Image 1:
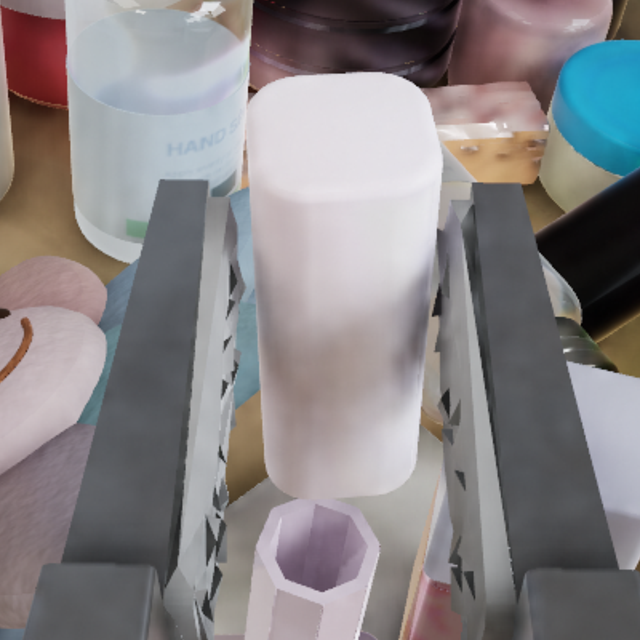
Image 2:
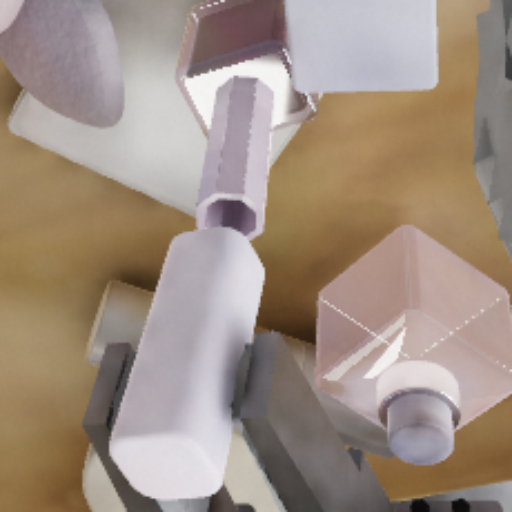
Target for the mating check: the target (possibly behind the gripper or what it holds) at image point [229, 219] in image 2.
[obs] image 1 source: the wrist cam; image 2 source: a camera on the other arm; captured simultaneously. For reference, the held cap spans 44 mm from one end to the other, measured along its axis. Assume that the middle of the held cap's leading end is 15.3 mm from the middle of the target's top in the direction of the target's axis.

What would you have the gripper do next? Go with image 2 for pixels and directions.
Swing the held cap's tail end 5° right and 3° towards the camera, pivoting on its leading end. Shift the held cap 1.3 mm right and 4.0 mm away from the camera. Then push it straight on.
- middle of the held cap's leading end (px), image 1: [337, 435]
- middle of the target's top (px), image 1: [318, 546]
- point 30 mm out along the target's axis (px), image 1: [348, 378]
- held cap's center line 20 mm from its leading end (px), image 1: [339, 312]
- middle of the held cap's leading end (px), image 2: [217, 259]
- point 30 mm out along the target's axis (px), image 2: [213, 336]
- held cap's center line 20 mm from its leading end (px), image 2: [195, 346]
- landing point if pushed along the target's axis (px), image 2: [225, 203]
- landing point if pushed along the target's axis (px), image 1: [323, 515]

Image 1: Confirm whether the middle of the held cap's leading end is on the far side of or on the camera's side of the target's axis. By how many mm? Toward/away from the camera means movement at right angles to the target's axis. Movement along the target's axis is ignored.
4.2 mm to the far side

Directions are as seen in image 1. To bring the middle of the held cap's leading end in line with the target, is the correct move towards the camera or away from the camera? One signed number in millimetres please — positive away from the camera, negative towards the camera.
-4.2

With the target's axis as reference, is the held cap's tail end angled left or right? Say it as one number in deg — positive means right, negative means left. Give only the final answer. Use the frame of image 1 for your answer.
-6

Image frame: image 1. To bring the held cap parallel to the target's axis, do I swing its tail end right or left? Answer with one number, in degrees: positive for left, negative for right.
-6
